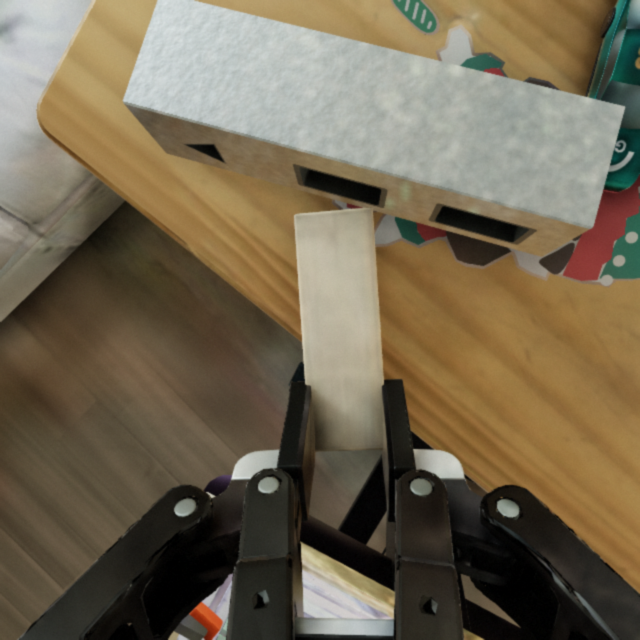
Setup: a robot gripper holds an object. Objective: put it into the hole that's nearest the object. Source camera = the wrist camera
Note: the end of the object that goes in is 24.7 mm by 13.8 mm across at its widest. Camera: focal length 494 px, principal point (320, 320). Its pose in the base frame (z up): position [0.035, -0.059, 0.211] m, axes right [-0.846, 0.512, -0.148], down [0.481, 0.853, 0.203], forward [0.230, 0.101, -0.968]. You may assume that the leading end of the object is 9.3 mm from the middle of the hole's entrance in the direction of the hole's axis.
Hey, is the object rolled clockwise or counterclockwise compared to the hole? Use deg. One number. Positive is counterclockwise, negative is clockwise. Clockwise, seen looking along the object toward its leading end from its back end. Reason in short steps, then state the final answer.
Across its leading end, its midline runs from (296, 217) to (372, 210)
Matched to the hole, that would run from (296, 217) to (372, 211)
So it's rolled about 2° counterclockwise
So: +2
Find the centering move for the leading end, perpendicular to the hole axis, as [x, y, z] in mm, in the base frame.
[0.6, -0.5, -0.2]
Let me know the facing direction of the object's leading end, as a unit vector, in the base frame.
[-0.43, -0.89, -0.18]
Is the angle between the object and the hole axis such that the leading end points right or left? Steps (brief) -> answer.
Leading end at (334, 214)
50 mm back along its center line: (344, 368)
If it were straight, that would be at (288, 362)
The difference has a component of 55.6 px right
At about 3.11 px/mm, that's 55.6 / 3.11 = 17.9 mm
Its back end leans asin(17.9 / 50) = 21° that way, so its leading end points left
So: Left
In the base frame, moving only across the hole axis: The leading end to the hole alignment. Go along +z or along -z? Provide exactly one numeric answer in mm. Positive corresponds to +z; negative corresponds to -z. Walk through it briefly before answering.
Move right ≈ -0.8 mm, along [-0.66, 0.74, -0.12]
Move farther from the camera ≈ 0.3 mm, along [0.31, 0.12, -0.94]
z: -0.8 × -0.12 + 0.3 × -0.94 = -0.2 mm
So: -0.2
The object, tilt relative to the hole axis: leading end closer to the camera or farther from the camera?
Closer
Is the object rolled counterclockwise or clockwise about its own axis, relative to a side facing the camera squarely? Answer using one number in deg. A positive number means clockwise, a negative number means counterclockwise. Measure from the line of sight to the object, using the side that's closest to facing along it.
-4
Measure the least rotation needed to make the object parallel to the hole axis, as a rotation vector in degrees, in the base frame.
[9, 0, -19]
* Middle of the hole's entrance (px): (340, 187)
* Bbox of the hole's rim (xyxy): [298, 166, 381, 205]
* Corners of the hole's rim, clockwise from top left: (298, 166), (381, 189), (378, 205), (303, 185)
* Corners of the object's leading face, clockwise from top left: (293, 213), (372, 206), (372, 215), (300, 221)
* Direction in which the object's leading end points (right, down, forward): [-0.07, -1.00, -0.01]
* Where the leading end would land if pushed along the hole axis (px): (342, 187)
